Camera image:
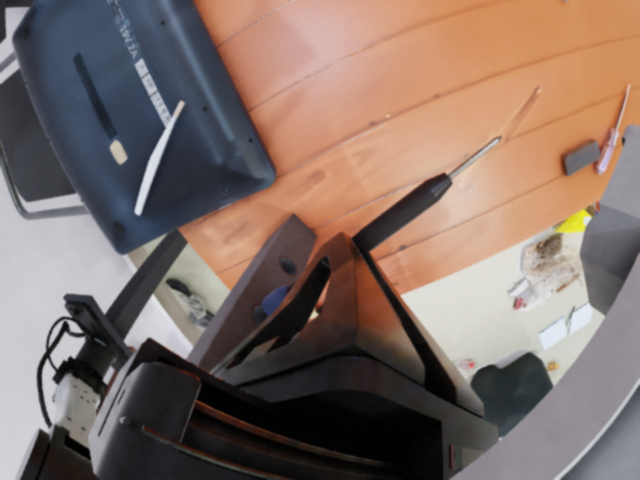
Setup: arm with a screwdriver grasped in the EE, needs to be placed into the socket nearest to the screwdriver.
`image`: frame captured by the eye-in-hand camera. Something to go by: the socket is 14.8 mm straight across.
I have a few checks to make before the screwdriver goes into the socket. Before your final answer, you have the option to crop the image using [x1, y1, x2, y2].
[210, 260, 310, 360]
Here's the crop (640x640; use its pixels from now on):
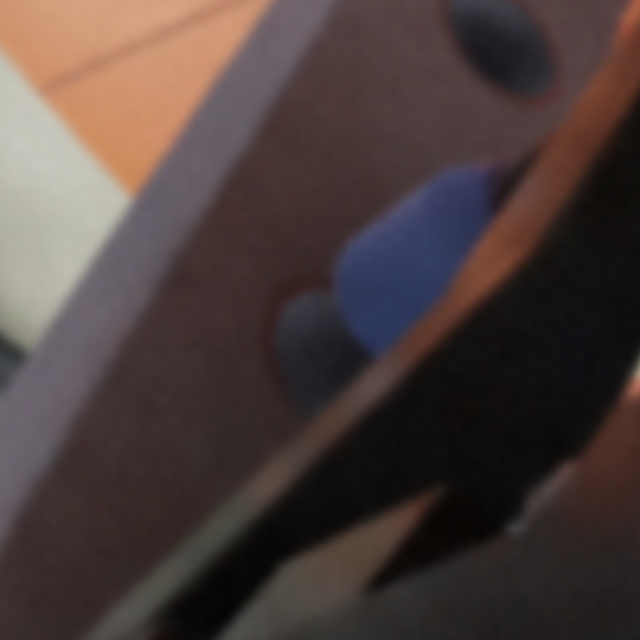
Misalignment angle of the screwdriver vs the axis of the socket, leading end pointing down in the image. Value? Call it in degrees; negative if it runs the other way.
-2
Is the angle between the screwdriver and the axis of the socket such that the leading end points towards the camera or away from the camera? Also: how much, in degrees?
Away, 3°
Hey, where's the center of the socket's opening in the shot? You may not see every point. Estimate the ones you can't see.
(348, 367)
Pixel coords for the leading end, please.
(388, 310)
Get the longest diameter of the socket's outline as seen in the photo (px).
176 px
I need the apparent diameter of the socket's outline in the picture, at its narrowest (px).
117 px
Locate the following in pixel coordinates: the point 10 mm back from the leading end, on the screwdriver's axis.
(463, 257)
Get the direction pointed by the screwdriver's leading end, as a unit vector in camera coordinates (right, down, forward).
[-0.69, 0.55, 0.47]
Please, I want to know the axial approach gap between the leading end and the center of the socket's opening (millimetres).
7.3 mm
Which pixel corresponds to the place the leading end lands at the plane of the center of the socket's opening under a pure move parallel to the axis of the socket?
(337, 349)
